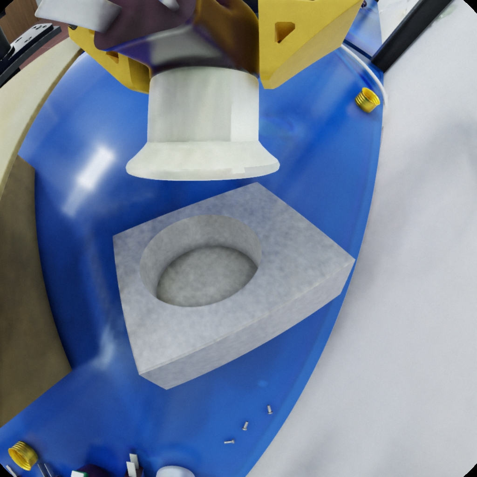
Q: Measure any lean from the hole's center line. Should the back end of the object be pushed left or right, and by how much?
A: Left, 10°
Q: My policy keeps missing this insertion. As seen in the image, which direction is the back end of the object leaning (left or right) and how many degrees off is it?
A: Right, 10 degrees
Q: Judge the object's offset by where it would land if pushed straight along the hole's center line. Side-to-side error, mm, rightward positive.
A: 8.3 mm
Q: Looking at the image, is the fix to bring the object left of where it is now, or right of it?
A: The fix is to bring it left.
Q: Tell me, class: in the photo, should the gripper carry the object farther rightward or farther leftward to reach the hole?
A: It should carry it farther leftward.
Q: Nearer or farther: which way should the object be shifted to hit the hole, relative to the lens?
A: Nearer
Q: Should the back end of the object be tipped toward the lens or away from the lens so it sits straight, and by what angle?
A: Toward the lens, 13°
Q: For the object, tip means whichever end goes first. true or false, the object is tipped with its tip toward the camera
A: true
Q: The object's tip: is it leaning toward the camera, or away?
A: toward
